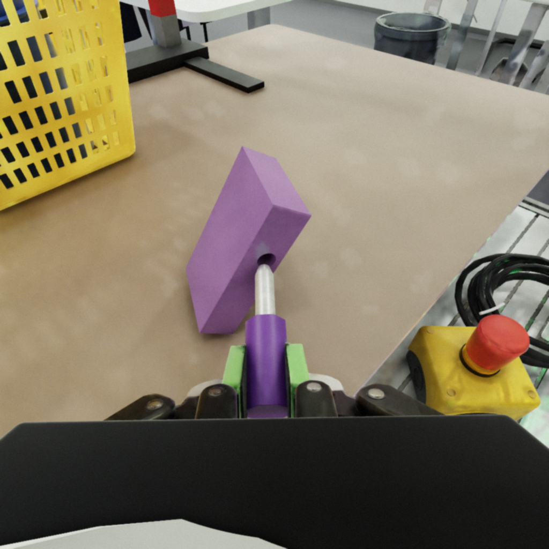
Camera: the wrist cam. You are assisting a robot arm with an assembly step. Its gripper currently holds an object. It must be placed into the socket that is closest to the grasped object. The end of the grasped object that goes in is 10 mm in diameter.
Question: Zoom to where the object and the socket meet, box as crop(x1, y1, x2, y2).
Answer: crop(230, 230, 330, 330)
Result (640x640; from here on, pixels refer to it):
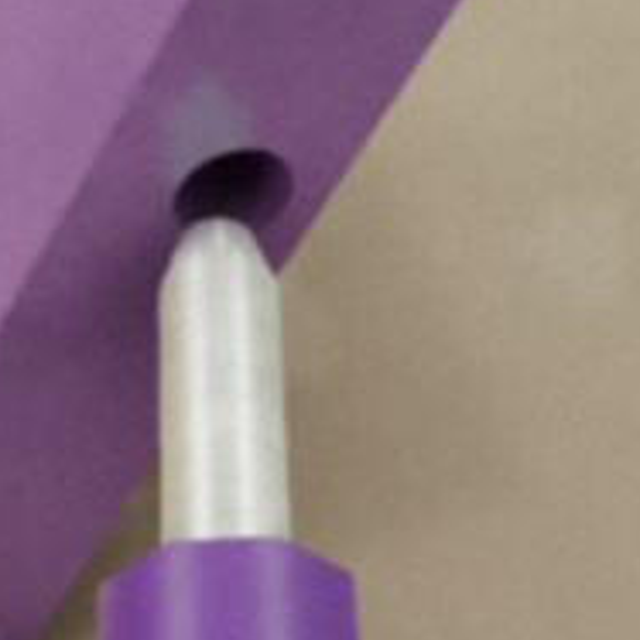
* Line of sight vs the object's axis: 49°
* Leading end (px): [217, 239]
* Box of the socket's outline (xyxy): [172, 149, 293, 241]
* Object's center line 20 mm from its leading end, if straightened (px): [289, 413]
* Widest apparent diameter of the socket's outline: 127 px
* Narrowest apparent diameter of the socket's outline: 84 px
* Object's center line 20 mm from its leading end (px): [222, 428]
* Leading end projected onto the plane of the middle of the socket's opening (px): [207, 215]
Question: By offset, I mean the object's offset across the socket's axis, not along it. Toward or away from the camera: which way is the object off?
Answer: Away from the camera
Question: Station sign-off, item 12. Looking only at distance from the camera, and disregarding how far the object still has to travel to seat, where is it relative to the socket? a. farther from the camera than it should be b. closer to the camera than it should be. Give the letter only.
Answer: a
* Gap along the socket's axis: 3.0 mm
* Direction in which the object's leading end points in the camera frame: [-0.04, -0.77, 0.63]
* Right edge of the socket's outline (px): [292, 171]
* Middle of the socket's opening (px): [233, 196]
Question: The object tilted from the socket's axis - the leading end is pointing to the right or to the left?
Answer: Right
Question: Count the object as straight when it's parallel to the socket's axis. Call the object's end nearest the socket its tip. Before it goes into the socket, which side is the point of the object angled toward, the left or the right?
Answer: It's angled toward the right.
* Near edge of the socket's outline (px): [216, 156]
